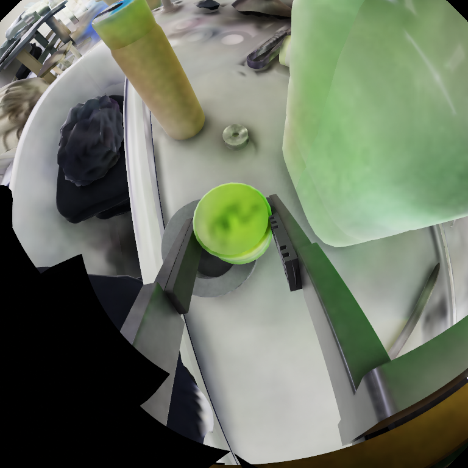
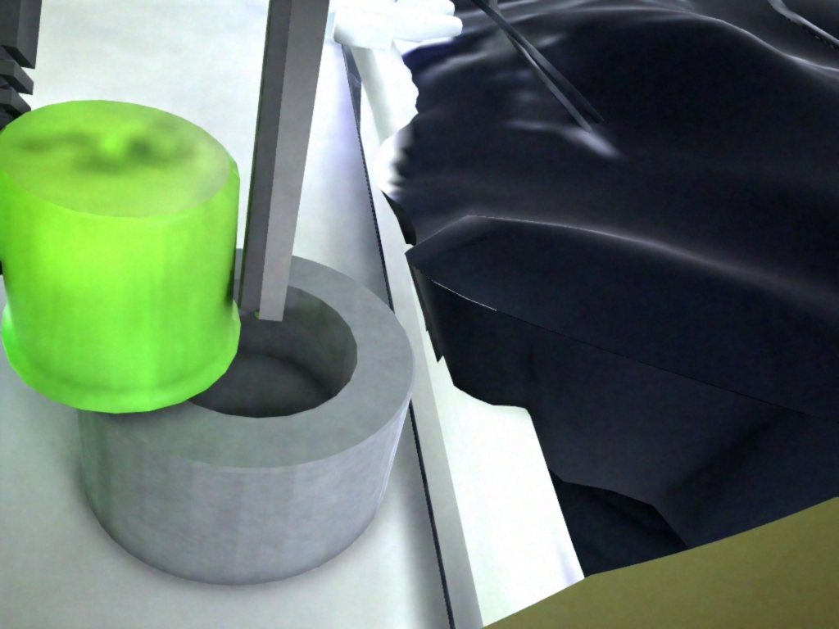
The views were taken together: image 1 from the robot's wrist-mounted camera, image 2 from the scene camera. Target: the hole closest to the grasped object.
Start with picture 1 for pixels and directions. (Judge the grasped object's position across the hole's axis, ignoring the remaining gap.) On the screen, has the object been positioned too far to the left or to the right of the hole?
It has been positioned too far to the right.
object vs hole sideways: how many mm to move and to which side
19.6 mm, left
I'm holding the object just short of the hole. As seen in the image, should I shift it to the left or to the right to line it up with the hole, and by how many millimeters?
To the left, 19.6 mm
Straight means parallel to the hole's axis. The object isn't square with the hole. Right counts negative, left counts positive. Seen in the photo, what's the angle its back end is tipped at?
3.1°
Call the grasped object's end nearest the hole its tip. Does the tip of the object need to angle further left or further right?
Further left
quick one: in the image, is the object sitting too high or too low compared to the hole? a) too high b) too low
a
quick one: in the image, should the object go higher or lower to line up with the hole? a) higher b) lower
b
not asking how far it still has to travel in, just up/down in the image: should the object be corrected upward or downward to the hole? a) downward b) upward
a
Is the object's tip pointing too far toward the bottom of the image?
Yes
